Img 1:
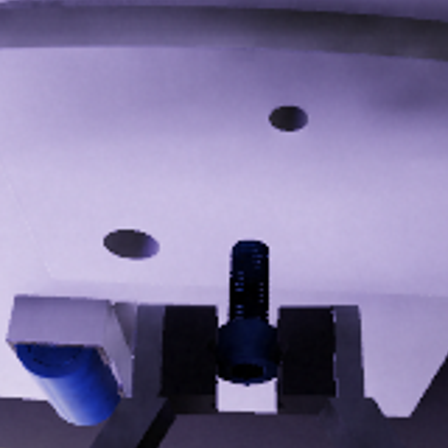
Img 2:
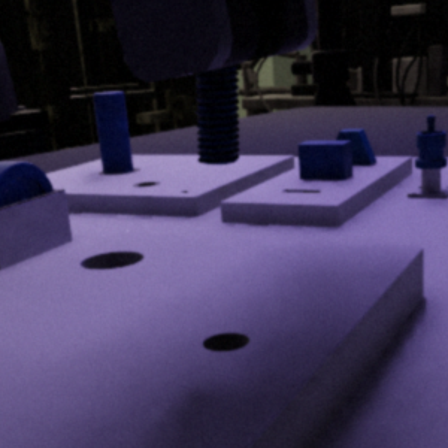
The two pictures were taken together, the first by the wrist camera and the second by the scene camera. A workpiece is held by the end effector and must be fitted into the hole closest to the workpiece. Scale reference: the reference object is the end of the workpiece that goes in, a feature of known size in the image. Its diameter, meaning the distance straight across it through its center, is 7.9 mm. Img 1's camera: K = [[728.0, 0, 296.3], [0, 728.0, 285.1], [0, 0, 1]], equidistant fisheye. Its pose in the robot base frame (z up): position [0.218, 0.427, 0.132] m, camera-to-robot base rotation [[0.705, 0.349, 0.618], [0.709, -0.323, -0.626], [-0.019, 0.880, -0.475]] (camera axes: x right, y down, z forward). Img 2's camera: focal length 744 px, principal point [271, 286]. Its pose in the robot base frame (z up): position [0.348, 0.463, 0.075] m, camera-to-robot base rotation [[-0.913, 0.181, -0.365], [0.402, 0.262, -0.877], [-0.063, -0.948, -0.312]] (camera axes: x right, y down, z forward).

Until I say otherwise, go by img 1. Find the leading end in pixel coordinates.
[250, 249]

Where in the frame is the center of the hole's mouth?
[288, 119]

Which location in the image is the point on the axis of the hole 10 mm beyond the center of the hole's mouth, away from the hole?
[287, 152]

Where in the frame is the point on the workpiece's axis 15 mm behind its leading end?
[248, 311]

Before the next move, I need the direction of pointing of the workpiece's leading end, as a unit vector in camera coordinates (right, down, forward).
[-0.01, -0.83, 0.55]

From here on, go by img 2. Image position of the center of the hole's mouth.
[226, 341]

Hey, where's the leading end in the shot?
[218, 160]

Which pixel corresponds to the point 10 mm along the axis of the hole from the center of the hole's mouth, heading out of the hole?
[221, 293]

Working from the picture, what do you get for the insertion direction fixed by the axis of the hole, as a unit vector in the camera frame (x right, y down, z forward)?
[0.06, 0.95, 0.31]

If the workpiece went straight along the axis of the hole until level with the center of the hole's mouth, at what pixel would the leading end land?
[232, 327]

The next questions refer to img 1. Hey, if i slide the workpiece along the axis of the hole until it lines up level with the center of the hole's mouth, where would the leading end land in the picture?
[258, 123]

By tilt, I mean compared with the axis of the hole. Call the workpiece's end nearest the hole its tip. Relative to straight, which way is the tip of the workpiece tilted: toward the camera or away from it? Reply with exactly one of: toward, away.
away

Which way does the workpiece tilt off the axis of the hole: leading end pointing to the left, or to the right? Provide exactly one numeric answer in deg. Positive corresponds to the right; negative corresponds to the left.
-1.5

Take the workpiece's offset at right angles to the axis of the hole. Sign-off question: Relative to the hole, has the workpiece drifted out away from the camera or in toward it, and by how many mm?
Out away from the camera, 2 mm

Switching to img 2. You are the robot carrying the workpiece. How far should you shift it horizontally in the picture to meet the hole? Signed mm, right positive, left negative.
-2 mm

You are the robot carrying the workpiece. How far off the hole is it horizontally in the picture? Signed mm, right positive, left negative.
+2 mm
